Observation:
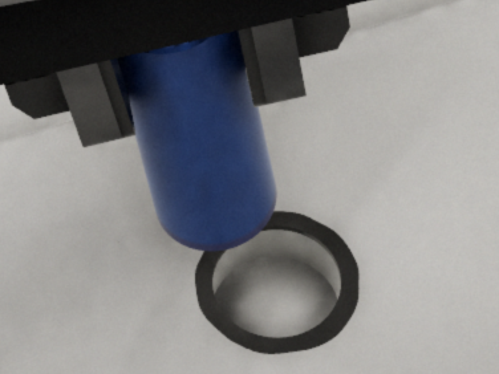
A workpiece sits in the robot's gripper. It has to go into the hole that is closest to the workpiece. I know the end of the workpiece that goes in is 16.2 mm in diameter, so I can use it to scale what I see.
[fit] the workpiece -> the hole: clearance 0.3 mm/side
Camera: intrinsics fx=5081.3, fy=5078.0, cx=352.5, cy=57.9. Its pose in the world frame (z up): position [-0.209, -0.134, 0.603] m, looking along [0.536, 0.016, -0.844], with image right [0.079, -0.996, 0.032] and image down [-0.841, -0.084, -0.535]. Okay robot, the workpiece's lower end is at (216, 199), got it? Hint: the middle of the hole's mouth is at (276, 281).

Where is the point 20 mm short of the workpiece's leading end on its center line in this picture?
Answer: (197, 121)
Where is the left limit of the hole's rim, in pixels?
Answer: (211, 279)
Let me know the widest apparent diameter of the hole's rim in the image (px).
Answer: 129
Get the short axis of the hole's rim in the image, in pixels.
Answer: 111
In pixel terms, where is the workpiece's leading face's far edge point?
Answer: (217, 145)
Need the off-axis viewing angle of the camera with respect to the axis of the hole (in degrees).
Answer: 29.9
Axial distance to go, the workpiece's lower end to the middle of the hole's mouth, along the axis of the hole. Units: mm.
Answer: 15 mm
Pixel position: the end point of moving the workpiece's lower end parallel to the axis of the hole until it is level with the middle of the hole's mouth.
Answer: (214, 258)
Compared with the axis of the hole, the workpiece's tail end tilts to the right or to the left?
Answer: Left
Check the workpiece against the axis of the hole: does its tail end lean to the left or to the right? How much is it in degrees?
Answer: 7.4° left
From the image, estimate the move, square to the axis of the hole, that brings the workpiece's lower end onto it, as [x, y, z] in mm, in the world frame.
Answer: [-2.7, -8.5, 0.0]
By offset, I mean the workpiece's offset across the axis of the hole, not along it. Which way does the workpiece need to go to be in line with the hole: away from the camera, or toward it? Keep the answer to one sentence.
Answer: It needs to go toward the camera.
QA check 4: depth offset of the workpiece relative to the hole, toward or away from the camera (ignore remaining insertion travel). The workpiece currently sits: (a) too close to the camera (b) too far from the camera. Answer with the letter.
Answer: b
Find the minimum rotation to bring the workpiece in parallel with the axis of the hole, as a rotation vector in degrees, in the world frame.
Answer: [7, 2, 0]
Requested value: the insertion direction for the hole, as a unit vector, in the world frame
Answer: [0.00, 0.00, -1.00]
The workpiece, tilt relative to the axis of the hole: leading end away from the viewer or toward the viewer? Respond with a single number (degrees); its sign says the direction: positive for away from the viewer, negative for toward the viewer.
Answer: 1.1
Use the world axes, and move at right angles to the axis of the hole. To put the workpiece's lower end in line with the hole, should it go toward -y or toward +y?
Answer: -y
